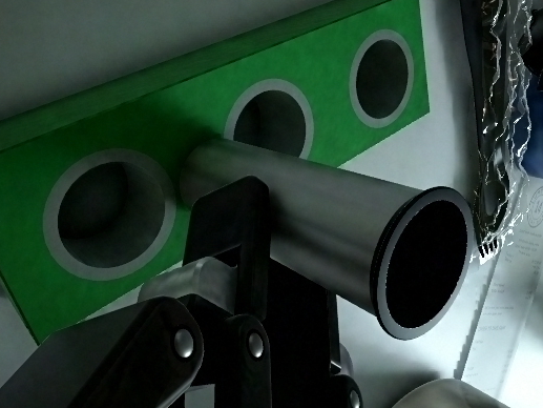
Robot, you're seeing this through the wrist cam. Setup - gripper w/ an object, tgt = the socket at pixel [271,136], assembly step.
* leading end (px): (215, 178)
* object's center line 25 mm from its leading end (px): (262, 197)
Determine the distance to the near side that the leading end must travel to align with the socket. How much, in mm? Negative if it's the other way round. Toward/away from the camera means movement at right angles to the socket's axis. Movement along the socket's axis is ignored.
-18
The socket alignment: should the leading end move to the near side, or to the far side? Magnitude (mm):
18 mm to the far side
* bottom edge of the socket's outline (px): (257, 179)
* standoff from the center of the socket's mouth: 2 mm
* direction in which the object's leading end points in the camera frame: [-0.63, -0.20, 0.75]
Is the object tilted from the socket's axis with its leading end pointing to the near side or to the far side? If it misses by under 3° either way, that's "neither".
neither
